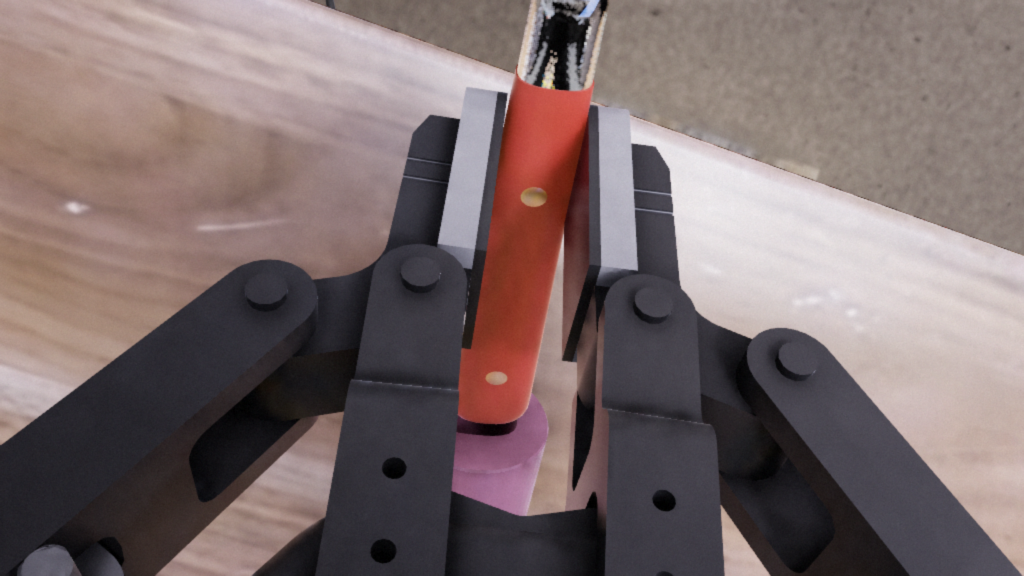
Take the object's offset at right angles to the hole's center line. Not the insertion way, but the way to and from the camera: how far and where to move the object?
5.4 mm farther from the camera
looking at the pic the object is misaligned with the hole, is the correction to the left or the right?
to the left
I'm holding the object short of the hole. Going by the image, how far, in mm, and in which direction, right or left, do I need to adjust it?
1.9 mm, left
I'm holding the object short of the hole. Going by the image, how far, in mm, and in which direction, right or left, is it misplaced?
1.9 mm, right
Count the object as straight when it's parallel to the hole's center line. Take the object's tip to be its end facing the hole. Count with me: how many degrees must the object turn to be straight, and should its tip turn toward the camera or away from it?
11 degrees, toward the camera.
